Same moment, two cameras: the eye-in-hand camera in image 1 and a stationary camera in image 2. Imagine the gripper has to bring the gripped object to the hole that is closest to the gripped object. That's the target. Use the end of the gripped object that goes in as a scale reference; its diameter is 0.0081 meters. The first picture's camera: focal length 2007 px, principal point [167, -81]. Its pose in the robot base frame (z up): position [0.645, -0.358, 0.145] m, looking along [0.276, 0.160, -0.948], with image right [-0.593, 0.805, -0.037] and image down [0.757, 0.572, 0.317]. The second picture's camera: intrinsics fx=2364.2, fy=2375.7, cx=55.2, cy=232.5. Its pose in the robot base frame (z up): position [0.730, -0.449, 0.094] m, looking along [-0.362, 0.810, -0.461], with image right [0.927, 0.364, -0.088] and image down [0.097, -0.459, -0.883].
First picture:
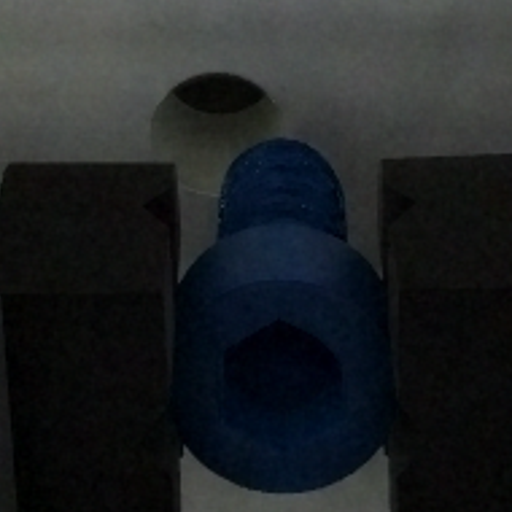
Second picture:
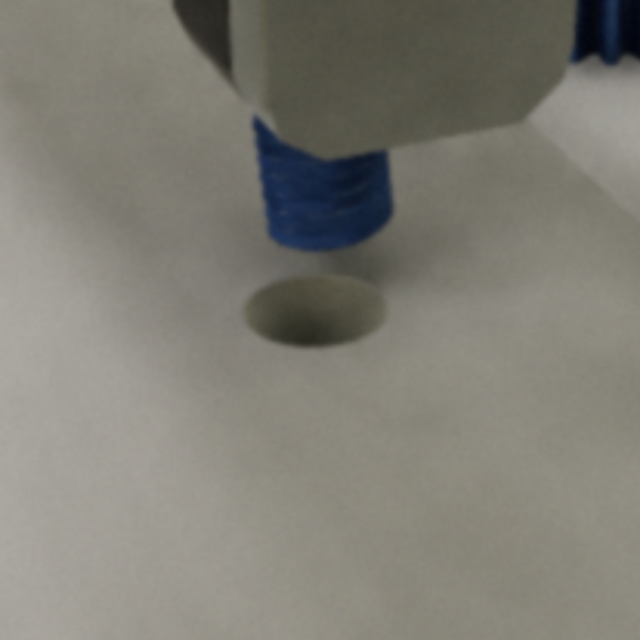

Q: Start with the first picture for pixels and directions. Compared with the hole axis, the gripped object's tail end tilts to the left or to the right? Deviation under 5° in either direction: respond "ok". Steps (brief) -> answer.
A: Leading end at [282, 197]
20 mm back along its center line: [281, 326]
If it were straight, that would be at [288, 353]
The difference has a component of 6.1 px to the left
At about 17.58 px/mm, that's 6.1 / 17.58 = 0.3 mm
Its tail end leans asin(0.3 / 20) = 1° that way, so its leading end points to the right
So: ok
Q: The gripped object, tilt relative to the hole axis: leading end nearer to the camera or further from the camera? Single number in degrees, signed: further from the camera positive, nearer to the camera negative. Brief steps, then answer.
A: If it were straight, the gripped object would be seen about 26° from end-on
It's seen about 21° from end-on
Its tail end leans 26 - 21 = 5° nearer to the camera, so its leading end points further from the camera
So: +5
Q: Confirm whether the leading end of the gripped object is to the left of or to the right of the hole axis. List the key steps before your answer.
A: Leading end at [282, 197], hole at [217, 135]
Gap along the axis ≈ 3.6 mm
Pushed straight in, it lands at [281, 173]
Its miss has a component of 63.7 px to the right
Scale that way ≈ 14.7 px/mm
Offset = 63.7 / 14.7 = 4.3 mm
So: Right
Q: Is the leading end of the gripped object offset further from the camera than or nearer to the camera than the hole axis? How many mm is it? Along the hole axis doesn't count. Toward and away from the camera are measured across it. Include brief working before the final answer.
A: The first picture: leading end at [282, 197], hole at [217, 135]
The second picture: leading end at [330, 218], hole at [316, 308]
Let g be the gap along the axis, d the offset away from the first picture's camera, and s the offset to the right in the first picture
s ≈ 4.3 mm
In the first picture it looks 3.9 mm out along the axis: 0.42 g + 0.91 d - 0.03 s = 3.9
In the second picture it looks 5.6 mm out along the axis: 0.87 g + 0.17 d + 0.46 s = 5.6
Solving: g = 3.6 mm, d = 2.8 mm
So: Further, 2.8 mm
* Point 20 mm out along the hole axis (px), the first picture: [212, 279]
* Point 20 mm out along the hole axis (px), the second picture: [304, 11]
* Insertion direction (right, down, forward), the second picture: [0.09, 0.88, 0.46]
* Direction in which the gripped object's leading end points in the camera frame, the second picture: [0.16, 0.85, 0.49]
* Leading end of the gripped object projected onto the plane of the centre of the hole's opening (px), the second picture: [332, 268]
